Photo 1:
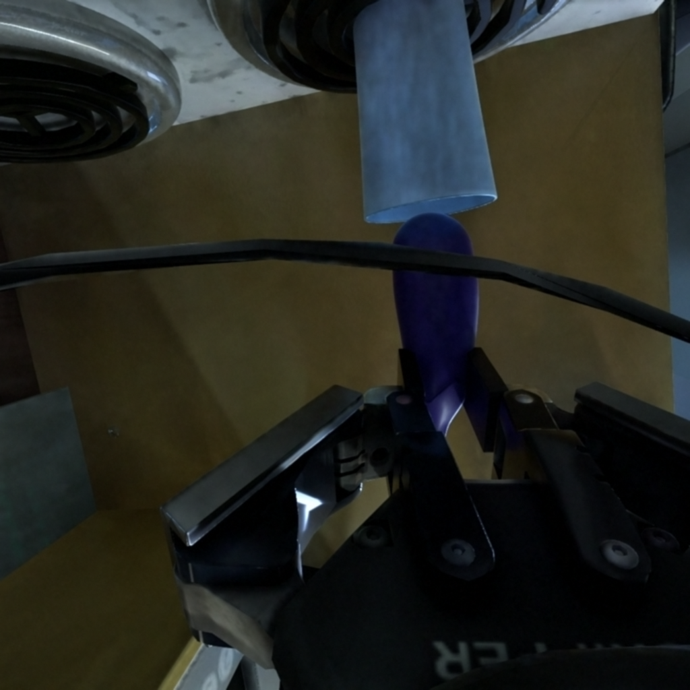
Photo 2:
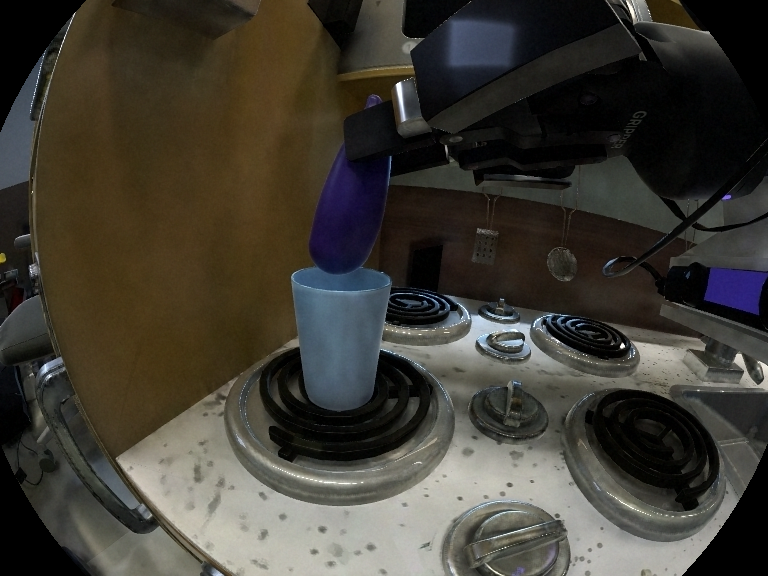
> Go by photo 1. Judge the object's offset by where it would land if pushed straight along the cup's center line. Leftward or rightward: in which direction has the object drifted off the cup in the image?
Leftward
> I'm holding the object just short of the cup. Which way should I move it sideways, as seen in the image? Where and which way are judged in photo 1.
Right.
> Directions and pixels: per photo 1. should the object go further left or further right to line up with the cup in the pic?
further right
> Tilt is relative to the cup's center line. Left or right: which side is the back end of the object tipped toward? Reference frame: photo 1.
Left
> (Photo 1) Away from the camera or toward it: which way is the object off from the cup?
away
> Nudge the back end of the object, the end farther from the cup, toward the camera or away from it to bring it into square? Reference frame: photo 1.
Away from it
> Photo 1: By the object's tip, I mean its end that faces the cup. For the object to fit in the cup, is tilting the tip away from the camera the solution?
No
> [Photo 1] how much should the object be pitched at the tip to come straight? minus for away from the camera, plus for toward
+12°
